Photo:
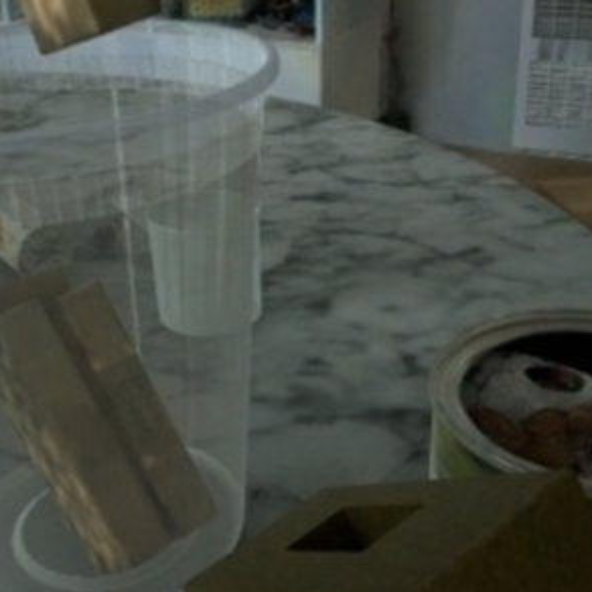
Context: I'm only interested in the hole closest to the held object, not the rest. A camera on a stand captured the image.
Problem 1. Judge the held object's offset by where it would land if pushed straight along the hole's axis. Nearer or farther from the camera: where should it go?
farther
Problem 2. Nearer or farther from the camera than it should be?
nearer
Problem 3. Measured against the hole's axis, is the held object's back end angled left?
no
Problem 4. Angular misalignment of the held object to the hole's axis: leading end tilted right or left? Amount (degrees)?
6.4° left
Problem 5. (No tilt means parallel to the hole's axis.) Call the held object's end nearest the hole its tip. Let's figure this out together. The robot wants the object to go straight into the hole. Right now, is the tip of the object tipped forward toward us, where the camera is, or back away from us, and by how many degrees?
Back away from us, 15.7 degrees.
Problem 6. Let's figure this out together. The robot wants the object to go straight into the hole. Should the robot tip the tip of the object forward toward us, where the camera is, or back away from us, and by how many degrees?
Forward toward us, 15.7 degrees.
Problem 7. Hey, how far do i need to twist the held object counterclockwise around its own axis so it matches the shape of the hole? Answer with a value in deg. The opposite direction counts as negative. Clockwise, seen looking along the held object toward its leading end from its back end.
-0.5
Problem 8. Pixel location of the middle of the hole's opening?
(351, 527)
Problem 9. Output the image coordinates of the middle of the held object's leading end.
(100, 35)
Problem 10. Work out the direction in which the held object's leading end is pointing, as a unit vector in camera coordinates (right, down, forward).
[0.32, 0.89, 0.32]
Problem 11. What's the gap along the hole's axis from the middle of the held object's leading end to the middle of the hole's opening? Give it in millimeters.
104.9 mm
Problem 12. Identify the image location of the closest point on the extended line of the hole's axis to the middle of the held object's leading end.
(104, 37)
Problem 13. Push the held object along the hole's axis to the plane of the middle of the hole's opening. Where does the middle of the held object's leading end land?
(351, 532)
